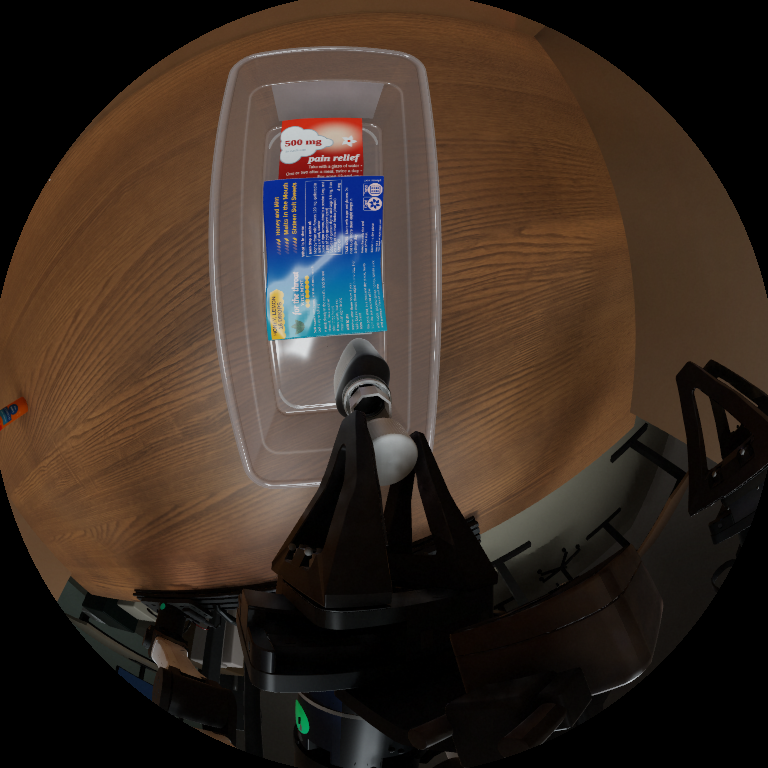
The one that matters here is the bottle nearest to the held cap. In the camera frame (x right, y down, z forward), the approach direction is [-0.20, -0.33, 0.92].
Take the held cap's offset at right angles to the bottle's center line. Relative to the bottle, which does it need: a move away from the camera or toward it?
toward

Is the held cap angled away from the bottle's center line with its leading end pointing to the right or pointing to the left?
left

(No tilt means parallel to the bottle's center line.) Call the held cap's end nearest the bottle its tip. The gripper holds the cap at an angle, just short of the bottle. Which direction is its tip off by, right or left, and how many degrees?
Left, 6 degrees

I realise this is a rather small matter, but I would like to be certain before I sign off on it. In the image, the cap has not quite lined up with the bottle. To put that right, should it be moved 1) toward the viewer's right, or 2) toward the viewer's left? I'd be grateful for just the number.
1

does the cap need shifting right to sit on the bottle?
yes
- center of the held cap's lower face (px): [378, 444]
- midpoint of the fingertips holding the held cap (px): [386, 429]
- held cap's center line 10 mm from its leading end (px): [385, 455]
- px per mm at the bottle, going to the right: 1.8
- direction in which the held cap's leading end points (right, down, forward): [-0.32, -0.32, 0.89]
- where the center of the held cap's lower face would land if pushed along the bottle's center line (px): [371, 422]
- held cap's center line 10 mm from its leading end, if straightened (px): [382, 455]
